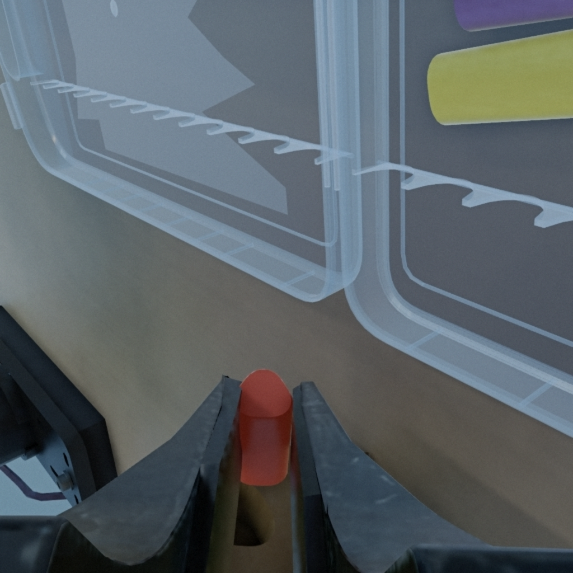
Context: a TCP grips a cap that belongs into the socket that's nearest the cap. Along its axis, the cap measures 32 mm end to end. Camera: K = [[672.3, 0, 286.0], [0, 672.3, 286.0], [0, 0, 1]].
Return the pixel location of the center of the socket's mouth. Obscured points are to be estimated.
(240, 516)

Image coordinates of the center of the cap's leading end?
(261, 463)

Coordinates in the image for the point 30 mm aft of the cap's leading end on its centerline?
(262, 400)

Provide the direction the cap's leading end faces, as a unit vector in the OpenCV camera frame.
[-0.04, 0.64, 0.77]

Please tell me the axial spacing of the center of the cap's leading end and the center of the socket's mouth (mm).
21.3 mm

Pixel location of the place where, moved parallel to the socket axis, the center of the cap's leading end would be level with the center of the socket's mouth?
(250, 508)

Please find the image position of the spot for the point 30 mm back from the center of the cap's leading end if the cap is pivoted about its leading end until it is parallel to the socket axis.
(278, 385)

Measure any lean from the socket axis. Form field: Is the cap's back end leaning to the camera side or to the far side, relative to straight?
The back end leans 8° to the camera side.

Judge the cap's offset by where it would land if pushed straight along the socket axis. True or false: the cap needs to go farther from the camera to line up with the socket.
False

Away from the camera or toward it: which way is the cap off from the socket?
away
